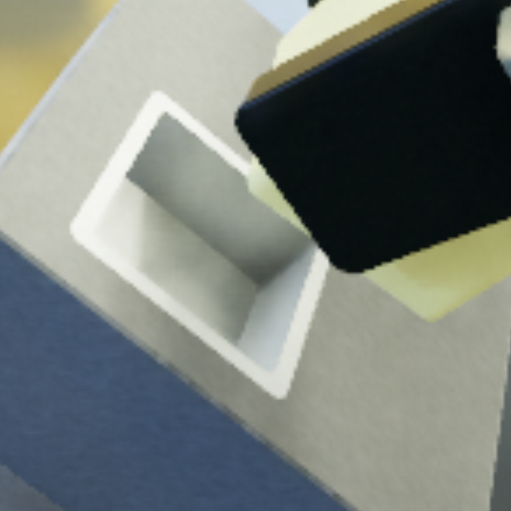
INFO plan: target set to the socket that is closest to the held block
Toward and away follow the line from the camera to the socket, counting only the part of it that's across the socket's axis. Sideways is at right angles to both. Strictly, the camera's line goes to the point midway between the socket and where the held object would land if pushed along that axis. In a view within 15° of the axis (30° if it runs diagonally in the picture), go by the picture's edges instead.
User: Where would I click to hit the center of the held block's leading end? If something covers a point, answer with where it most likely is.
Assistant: (349, 179)

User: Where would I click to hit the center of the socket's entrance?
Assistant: (215, 235)

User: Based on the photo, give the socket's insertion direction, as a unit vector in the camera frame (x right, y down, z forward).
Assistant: [-0.53, 0.48, 0.70]

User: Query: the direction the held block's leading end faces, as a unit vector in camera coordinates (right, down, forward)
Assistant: [-0.55, 0.46, 0.70]

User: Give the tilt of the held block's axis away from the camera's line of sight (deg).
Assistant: 60

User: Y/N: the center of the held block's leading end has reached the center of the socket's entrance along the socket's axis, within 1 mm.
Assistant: No

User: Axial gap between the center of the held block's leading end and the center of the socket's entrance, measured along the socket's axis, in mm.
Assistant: 19.5 mm

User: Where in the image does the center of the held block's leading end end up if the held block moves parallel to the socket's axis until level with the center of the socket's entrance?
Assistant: (243, 267)

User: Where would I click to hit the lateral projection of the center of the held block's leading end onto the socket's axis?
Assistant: (318, 144)

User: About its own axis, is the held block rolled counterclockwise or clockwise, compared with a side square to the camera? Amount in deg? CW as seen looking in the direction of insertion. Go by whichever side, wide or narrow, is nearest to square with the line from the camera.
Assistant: 26° counterclockwise

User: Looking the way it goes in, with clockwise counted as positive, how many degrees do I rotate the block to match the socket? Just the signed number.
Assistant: +8

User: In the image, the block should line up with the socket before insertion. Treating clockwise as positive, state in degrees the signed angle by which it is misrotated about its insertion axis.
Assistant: -8°
